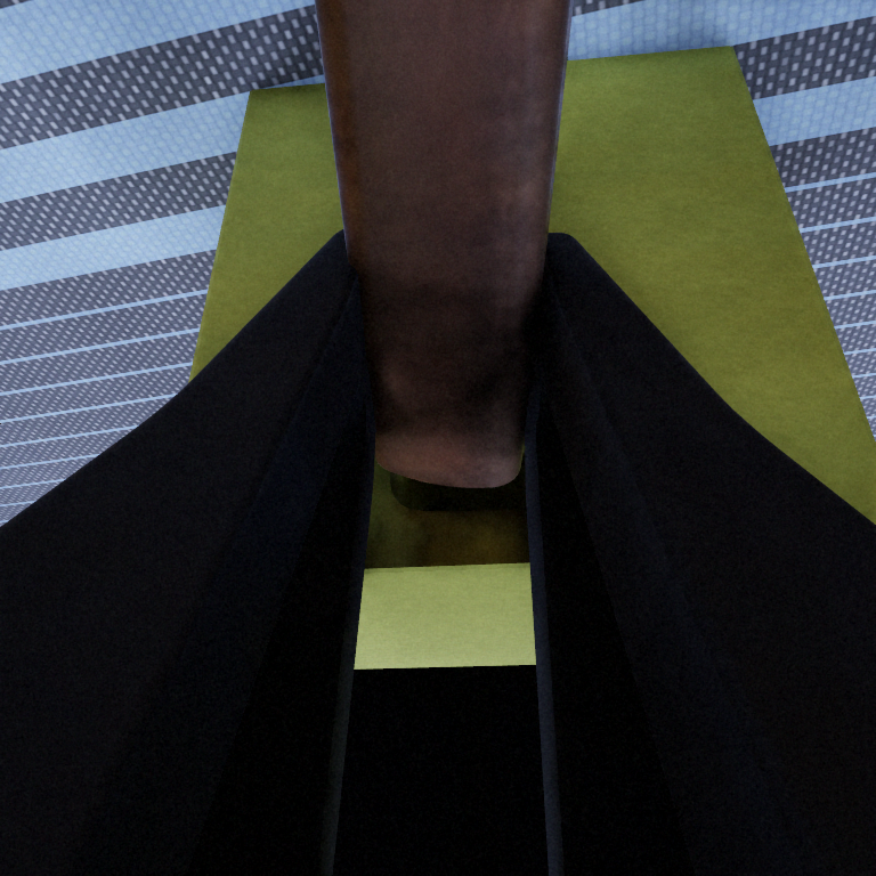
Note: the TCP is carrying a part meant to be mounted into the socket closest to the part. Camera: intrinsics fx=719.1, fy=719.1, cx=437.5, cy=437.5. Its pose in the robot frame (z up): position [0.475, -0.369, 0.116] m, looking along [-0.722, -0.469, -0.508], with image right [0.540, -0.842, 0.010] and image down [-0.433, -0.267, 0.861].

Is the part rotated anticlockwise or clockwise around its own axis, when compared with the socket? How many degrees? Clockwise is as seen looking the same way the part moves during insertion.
11.0° clockwise
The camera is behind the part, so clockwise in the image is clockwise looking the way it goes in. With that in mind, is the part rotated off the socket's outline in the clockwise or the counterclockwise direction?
It's rotated off in the clockwise direction.
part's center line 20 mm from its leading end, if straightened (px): (430, 350)
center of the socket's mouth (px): (484, 445)
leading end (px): (448, 452)
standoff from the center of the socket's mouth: 0.8 mm
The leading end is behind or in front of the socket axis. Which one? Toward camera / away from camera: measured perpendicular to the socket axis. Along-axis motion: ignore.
in front
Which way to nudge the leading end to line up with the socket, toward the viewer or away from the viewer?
away
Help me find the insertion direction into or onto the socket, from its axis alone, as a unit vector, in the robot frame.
[-0.79, -0.62, 0.00]
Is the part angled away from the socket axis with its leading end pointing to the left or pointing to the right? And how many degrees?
5.0° left
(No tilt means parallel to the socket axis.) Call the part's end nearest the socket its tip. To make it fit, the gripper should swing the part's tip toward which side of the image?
Right
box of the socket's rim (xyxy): [389, 381, 586, 513]
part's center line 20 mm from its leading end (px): (447, 333)
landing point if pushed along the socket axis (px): (448, 456)
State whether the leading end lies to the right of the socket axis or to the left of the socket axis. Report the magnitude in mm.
4.4 mm left
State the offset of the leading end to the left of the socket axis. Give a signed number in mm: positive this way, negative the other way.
4.4
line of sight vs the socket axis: 29.9°
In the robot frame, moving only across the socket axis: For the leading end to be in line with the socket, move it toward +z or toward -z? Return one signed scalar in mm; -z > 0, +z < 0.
1.2
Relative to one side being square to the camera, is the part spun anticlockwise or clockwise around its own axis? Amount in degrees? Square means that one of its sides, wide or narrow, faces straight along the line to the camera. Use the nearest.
11.1° clockwise
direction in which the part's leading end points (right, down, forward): [0.02, 0.59, 0.81]
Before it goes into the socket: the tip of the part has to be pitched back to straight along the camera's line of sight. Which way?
Away from the lens
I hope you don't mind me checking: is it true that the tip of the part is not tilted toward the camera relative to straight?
No
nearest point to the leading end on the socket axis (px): (483, 441)
